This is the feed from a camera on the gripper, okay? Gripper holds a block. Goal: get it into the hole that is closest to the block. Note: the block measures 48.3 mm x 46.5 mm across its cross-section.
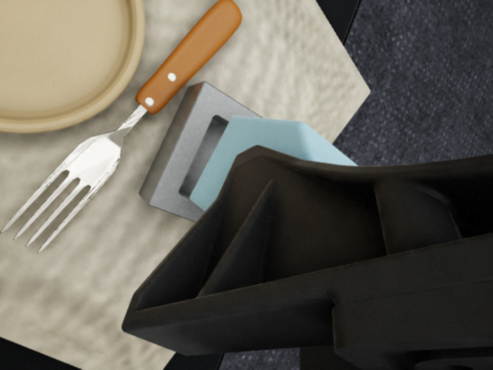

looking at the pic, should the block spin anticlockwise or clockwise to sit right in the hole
anticlockwise

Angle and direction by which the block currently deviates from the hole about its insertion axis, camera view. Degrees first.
3° clockwise

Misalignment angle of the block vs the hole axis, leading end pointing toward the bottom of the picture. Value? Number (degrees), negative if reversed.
-3

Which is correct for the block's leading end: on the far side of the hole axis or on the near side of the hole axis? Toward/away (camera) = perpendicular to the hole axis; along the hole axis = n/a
near side

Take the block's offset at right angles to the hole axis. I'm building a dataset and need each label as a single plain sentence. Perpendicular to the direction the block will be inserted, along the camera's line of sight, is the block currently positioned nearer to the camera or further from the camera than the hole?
It is positioned nearer to the camera.
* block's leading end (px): [244, 175]
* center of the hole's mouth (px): [230, 170]
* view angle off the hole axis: 25 degrees
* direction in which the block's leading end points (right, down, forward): [-0.49, -0.23, 0.84]
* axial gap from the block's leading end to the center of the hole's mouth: 24.4 mm
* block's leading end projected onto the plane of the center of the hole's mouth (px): [226, 169]
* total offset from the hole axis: 3.3 mm
